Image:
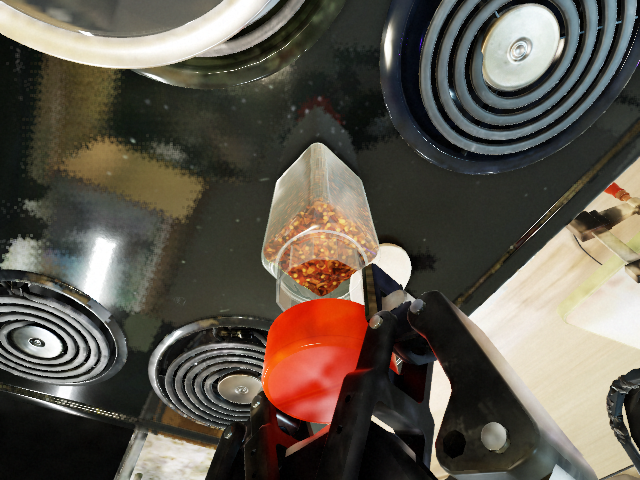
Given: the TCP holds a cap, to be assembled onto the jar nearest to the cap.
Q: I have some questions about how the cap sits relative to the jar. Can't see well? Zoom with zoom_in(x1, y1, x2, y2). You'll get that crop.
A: zoom_in(200, 210, 430, 440)
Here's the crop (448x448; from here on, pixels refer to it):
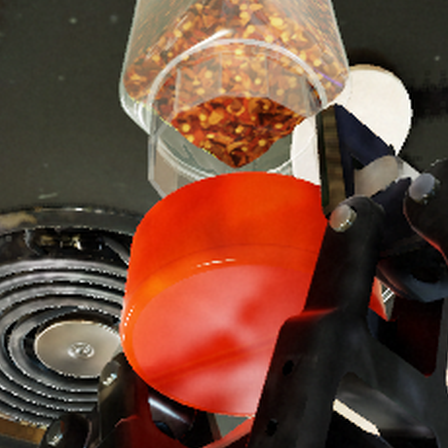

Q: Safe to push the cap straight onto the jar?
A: No. Shift the cap 2.5 mm to the left. Then push it straight on.
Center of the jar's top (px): (238, 165)
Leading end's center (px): (252, 260)
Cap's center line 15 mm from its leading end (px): (253, 316)
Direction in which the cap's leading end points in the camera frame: [0.01, -0.56, 0.83]
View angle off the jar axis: 42°
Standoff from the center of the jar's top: 32.9 mm
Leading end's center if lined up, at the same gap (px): (241, 260)
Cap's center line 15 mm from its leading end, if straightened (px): (254, 316)
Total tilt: 1°
